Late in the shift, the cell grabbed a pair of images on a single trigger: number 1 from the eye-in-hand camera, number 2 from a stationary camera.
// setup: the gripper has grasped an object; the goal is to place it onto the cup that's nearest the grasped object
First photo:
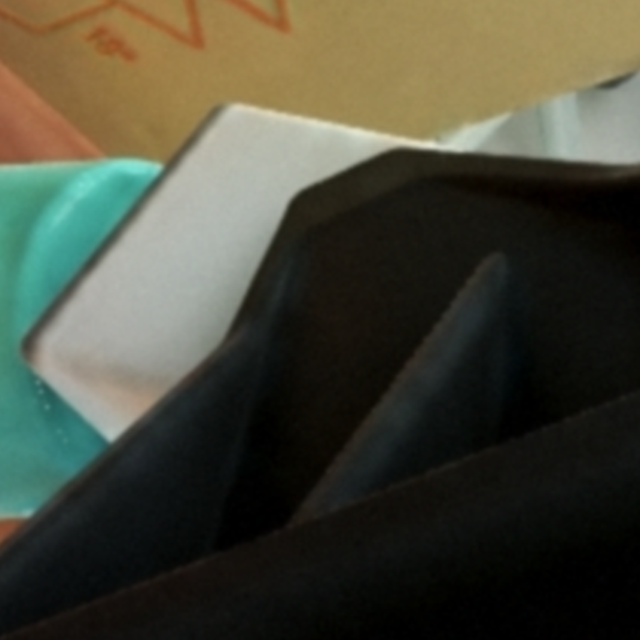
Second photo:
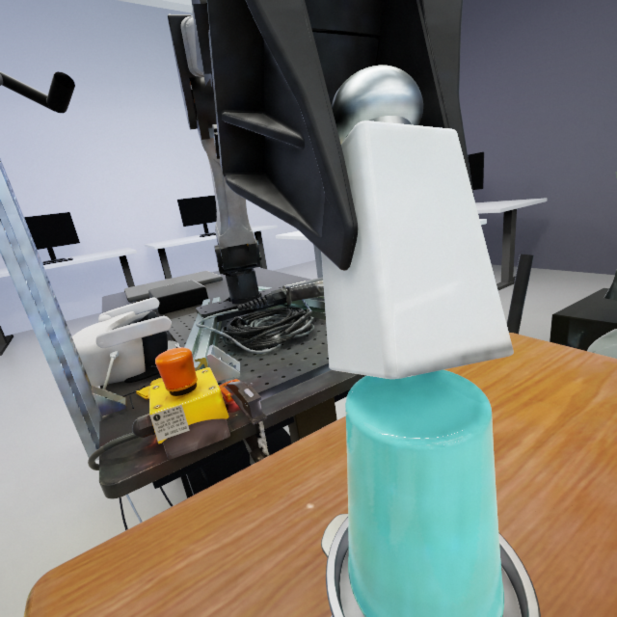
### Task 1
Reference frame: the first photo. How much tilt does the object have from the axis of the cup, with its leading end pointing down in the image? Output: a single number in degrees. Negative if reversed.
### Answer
-10
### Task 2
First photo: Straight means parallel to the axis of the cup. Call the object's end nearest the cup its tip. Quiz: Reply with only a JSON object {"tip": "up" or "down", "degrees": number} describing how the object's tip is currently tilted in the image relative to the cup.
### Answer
{"tip": "up", "degrees": 10}
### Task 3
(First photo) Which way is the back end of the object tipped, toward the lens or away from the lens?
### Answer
Toward the lens
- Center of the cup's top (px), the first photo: x=152, y=329
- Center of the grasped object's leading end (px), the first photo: x=222, y=325
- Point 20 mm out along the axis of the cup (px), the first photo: x=296, y=319
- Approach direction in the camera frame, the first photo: [-0.81, 0.09, 0.58]
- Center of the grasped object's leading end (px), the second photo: x=412, y=363
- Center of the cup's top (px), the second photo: x=413, y=395
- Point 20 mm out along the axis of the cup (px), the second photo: x=411, y=329
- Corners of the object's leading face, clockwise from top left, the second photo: x=327, y=370, x=423, y=353, x=518, y=355, x=393, y=380
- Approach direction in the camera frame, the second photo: [0.13, 0.94, 0.30]
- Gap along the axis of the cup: 10.0 mm
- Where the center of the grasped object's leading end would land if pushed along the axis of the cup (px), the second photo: x=413, y=395
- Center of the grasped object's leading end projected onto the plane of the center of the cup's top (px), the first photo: x=152, y=330
